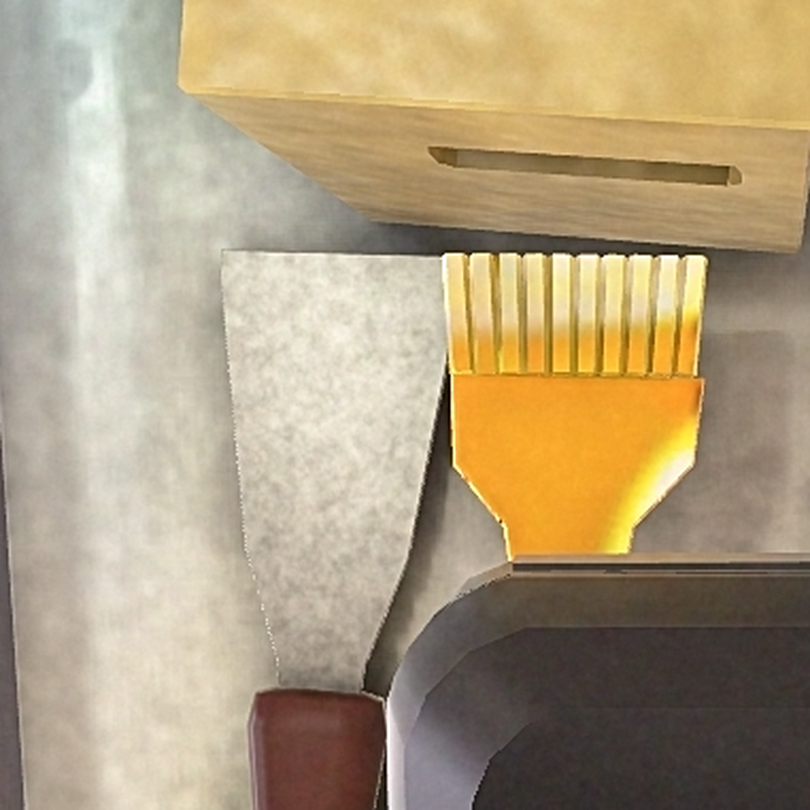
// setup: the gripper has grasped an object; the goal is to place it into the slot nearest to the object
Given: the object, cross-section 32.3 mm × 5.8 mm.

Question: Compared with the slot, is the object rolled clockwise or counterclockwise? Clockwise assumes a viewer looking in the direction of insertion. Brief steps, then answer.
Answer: Across its leading end, its midline runs from (442, 257) to (706, 259)
Matched to the slot, that would run from (446, 262) to (707, 254)
So it's rolled about 11° clockwise
Answer: Clockwise

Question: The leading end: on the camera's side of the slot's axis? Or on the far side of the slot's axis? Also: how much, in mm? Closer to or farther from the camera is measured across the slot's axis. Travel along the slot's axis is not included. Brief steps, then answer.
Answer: Leading end at (574, 258), slot at (583, 166)
Gap along the axis ≈ 8.8 mm
Pushed straight in, it lands at (582, 184)
Its miss has a component of 18.3 px away from the camera
Scale that way ≈ 1.96 px/mm
Offset = 18.3 / 1.96 = 9.3 mm
Answer: Far side, 9.3 mm

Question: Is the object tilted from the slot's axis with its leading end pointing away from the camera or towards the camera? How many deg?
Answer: Away, 2°

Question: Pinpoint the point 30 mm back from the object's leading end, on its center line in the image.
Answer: (571, 504)

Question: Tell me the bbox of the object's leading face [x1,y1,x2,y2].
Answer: [442, 252, 706, 264]

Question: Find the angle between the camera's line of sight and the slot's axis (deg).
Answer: 77°

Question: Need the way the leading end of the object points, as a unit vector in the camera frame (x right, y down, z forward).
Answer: [0.01, -1.00, -0.07]

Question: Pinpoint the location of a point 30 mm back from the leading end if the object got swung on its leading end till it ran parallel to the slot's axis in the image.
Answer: (547, 502)
